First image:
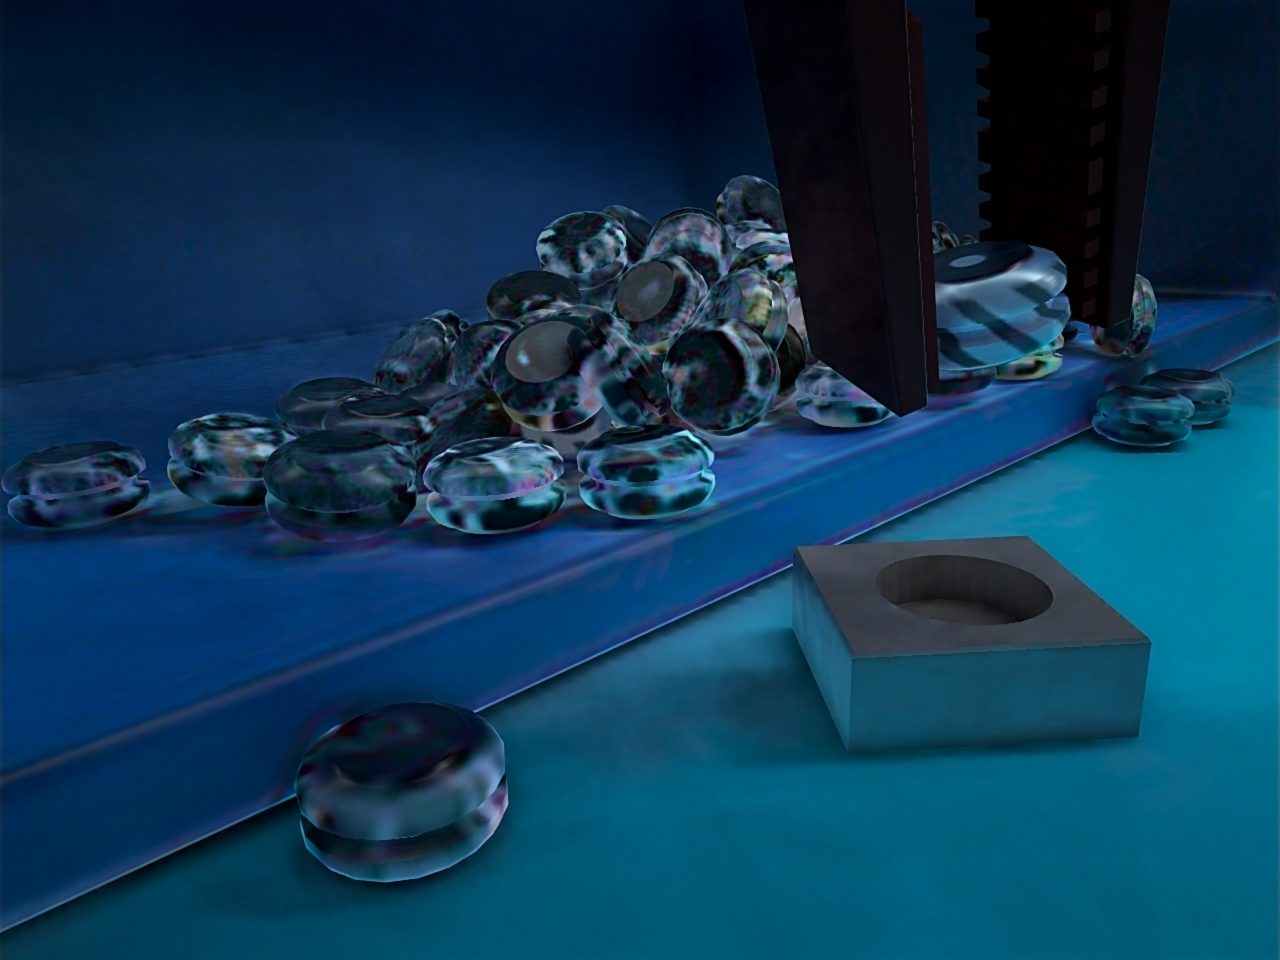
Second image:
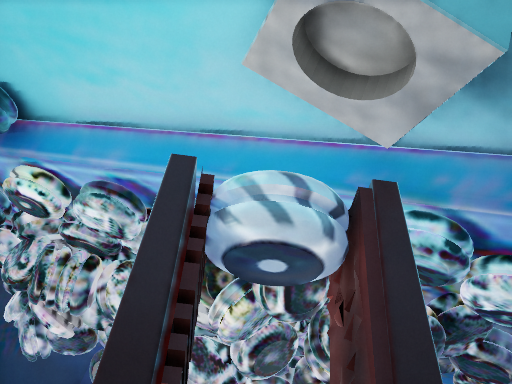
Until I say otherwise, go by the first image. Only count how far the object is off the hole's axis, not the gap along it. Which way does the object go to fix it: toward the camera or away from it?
Toward the camera, 4.2 mm.

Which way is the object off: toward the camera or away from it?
Away from the camera, 4.2 mm.

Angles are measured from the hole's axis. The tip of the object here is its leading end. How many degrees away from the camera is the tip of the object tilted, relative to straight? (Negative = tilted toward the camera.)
11°

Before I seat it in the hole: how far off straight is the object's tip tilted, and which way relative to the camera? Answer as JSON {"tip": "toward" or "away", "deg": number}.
{"tip": "away", "deg": 11}

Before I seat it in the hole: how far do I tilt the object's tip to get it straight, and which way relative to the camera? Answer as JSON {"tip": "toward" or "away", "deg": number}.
{"tip": "toward", "deg": 11}

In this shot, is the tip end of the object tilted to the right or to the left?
It's tilted to the right.

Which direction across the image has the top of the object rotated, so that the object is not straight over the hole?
Left
